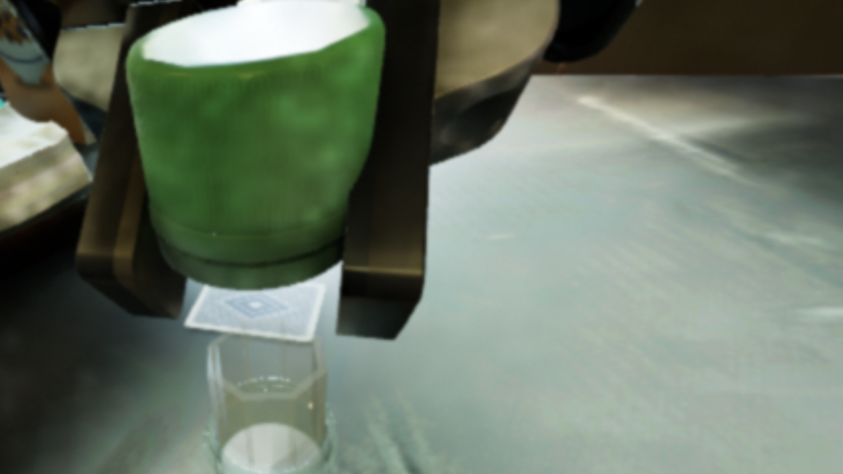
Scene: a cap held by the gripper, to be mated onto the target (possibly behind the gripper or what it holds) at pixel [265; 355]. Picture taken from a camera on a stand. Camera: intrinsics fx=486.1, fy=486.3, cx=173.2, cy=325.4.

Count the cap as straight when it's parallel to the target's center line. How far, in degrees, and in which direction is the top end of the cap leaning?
1.9° to the right
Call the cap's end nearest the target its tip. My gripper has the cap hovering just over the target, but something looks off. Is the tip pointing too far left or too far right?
Too far left.
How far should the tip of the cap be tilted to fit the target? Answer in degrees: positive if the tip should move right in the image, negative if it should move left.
+1.9°
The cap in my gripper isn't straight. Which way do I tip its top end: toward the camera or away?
Away from the camera.
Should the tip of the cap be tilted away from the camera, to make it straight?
No
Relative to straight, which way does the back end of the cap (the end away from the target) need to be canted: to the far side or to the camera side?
Far side
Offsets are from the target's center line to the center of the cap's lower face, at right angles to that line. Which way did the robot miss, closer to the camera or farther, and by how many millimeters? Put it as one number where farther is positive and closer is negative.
-3.6 mm
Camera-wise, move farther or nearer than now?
Farther
